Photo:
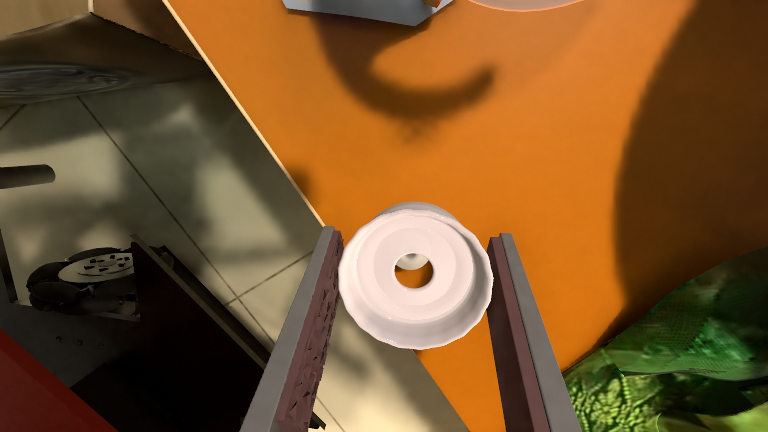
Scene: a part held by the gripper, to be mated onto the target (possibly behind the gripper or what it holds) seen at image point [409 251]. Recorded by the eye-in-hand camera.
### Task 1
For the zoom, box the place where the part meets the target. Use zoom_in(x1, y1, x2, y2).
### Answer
zoom_in(340, 160, 520, 340)
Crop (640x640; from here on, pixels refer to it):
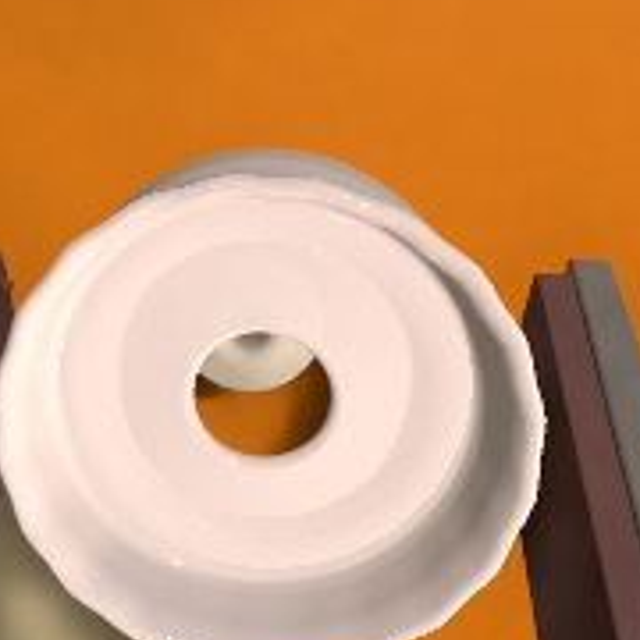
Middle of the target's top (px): x=248, y=326
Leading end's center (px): x=263, y=338
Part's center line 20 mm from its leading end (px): x=260, y=426
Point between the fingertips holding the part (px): x=263, y=326
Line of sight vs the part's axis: 23°
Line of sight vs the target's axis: 22°
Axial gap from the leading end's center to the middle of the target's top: 7.8 mm
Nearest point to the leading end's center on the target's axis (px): x=247, y=353
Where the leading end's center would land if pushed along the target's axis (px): x=263, y=312

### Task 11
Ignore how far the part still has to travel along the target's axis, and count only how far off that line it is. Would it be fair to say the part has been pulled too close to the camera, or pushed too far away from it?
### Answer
pulled

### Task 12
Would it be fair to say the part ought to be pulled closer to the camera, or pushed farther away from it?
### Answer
pushed

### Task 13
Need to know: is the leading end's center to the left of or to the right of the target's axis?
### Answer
Right

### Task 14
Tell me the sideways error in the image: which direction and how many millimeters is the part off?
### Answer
Right, 1.7 mm
